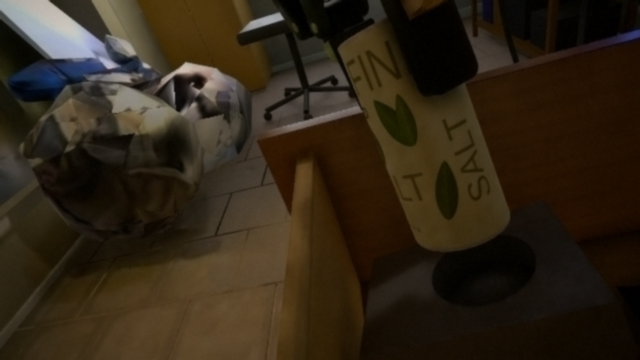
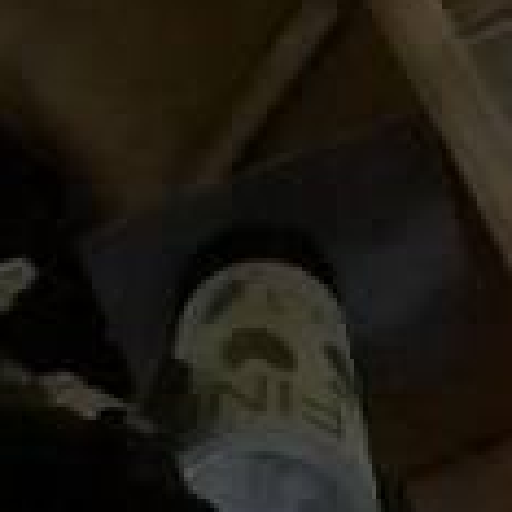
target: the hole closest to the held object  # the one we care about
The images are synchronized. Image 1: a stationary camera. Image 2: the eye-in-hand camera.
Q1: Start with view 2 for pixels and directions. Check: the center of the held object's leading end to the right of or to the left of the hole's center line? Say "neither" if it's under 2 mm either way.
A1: neither

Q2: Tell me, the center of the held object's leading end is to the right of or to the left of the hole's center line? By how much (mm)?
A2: right, 0.6 mm

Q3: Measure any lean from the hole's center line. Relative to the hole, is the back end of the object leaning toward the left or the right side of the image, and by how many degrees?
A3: Toward the left side, 3 degrees

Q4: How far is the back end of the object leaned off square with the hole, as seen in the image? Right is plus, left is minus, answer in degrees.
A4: -3°

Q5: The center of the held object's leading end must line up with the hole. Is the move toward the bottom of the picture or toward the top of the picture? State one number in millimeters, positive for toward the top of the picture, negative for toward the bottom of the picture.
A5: 2.8

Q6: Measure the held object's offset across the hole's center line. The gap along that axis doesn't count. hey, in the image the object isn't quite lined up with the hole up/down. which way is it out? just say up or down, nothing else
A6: down

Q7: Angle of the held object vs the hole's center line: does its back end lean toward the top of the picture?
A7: no

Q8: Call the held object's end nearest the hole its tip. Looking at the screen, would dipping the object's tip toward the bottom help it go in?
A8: Yes
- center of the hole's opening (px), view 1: (479, 267)
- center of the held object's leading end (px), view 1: (461, 228)
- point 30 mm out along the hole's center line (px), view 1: (451, 214)
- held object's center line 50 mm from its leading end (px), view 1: (421, 123)
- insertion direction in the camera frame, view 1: [0.52, 0.81, 0.26]
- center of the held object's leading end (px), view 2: (262, 336)
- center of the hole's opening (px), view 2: (257, 309)
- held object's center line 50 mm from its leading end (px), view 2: (260, 427)
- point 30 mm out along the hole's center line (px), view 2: (262, 334)
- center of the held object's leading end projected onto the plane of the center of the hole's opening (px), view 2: (259, 319)
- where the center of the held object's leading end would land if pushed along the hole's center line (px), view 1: (479, 262)
